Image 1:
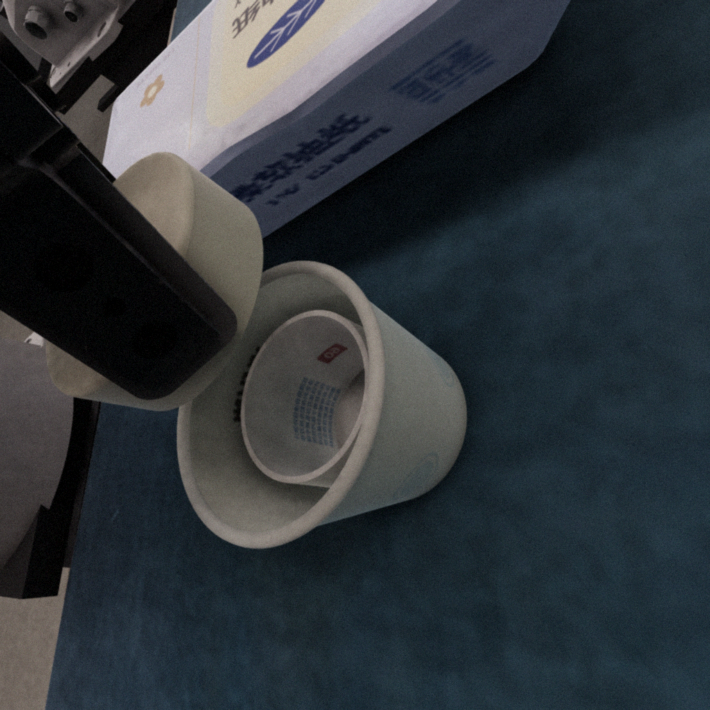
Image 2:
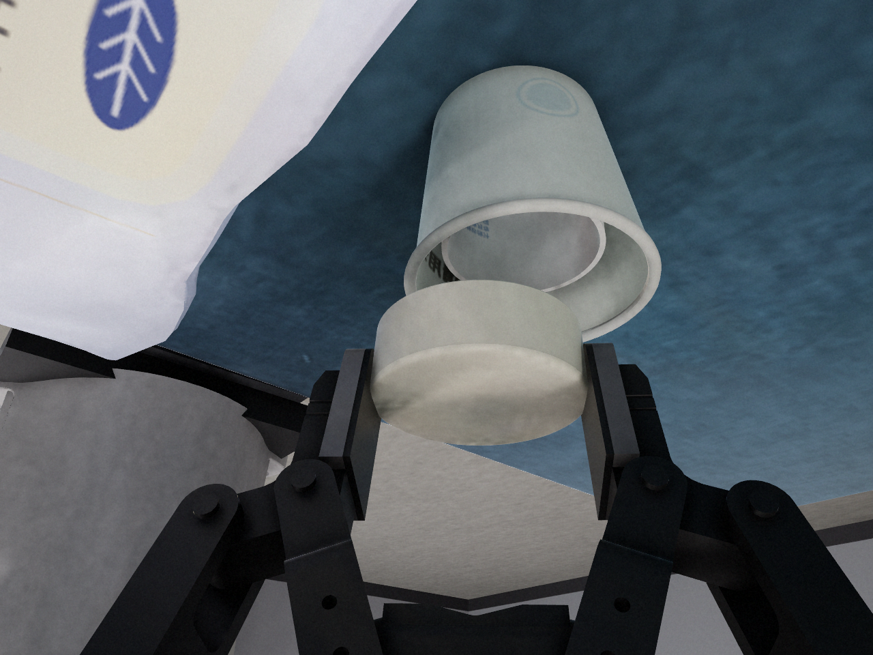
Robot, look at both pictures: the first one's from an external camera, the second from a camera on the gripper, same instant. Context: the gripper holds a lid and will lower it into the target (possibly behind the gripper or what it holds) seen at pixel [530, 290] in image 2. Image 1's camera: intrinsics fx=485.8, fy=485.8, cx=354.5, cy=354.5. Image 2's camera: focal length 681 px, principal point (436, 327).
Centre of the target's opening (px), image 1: (260, 393)
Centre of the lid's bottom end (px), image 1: (187, 301)
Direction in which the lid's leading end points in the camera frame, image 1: [0.61, 0.28, 0.74]
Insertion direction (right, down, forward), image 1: [0.61, 0.27, 0.75]
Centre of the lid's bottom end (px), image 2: (478, 338)
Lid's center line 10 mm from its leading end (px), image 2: (478, 372)
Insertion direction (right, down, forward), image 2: [0.02, -0.85, 0.52]
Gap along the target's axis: 22 mm
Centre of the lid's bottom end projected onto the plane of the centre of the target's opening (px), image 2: (476, 270)
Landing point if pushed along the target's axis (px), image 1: (257, 329)
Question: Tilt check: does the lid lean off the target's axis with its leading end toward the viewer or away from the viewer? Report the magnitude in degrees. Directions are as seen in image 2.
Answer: 1° away
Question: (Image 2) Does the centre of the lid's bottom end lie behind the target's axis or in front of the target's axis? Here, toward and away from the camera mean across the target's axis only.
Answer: In front
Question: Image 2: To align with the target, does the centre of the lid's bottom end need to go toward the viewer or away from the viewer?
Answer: Away
